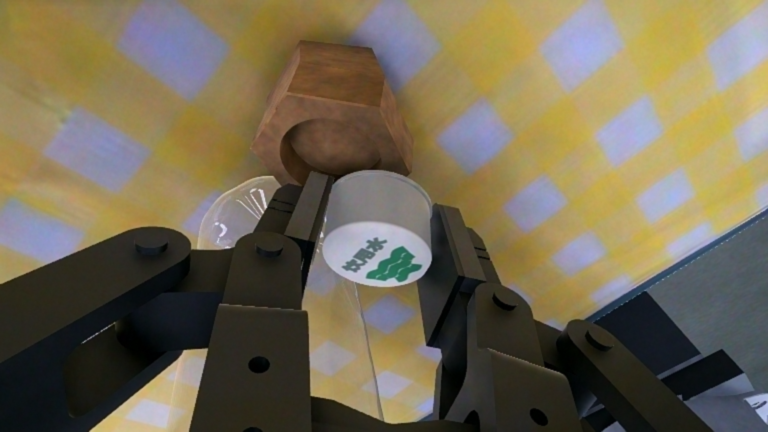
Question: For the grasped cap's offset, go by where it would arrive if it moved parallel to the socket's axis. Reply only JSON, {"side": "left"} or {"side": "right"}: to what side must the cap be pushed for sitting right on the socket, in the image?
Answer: {"side": "left"}
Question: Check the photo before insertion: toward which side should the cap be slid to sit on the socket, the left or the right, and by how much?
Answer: The left, 17 mm
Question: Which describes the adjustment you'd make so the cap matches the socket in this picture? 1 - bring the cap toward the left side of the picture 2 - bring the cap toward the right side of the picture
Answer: 1
